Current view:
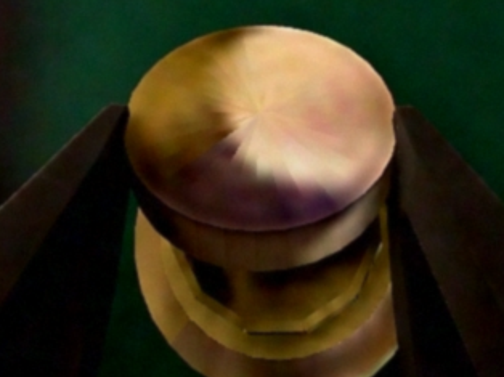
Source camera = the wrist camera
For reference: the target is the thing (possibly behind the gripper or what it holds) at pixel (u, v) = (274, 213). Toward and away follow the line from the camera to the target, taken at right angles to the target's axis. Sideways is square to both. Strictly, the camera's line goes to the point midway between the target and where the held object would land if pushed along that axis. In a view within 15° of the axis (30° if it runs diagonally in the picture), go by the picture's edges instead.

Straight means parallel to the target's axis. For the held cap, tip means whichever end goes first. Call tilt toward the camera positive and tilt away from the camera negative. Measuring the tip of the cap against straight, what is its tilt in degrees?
+21°

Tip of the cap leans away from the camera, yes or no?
No

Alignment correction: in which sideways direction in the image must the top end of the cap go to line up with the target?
Left

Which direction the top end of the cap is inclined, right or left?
It is inclined to the right.

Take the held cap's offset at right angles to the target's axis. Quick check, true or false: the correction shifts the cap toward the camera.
True
